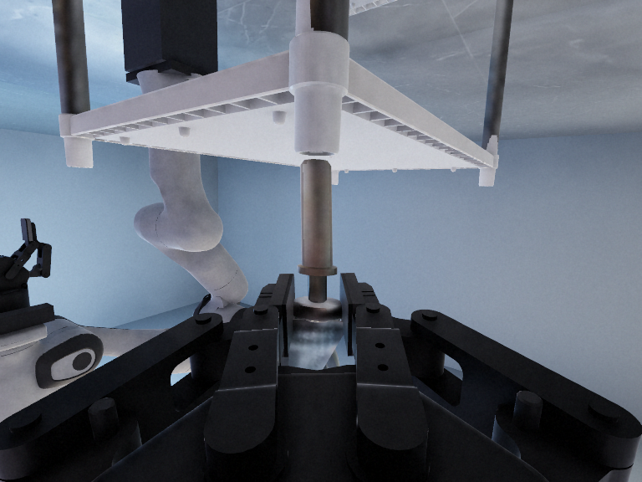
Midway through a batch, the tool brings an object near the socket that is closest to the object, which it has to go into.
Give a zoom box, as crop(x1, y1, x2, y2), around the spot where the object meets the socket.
crop(210, 130, 390, 310)
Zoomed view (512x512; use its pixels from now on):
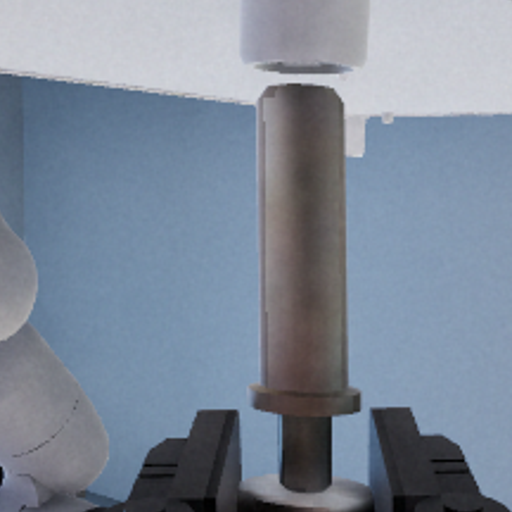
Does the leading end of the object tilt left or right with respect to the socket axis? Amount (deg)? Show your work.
Leading end at [300, 86]
50 mm back along its center line: [294, 401]
If it were straight, that would be at [292, 401]
The difference has a component of 2.1 px right
At about 6.11 px/mm, that's 2.1 / 6.11 = 0.3 mm
Its tail end leans asin(0.3 / 50) = 0° that way
Answer: 0°
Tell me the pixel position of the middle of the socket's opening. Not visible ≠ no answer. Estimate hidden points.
[303, 68]
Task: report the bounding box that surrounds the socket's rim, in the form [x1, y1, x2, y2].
[255, 62, 350, 74]
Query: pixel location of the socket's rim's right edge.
[351, 70]
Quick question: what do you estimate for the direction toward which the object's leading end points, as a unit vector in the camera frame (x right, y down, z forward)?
[0.02, -0.99, -0.15]
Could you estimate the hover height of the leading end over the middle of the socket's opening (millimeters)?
3.1 mm
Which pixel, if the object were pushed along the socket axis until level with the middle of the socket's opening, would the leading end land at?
[300, 65]
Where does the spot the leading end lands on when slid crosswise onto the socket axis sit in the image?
[302, 88]
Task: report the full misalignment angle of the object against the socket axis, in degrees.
1°
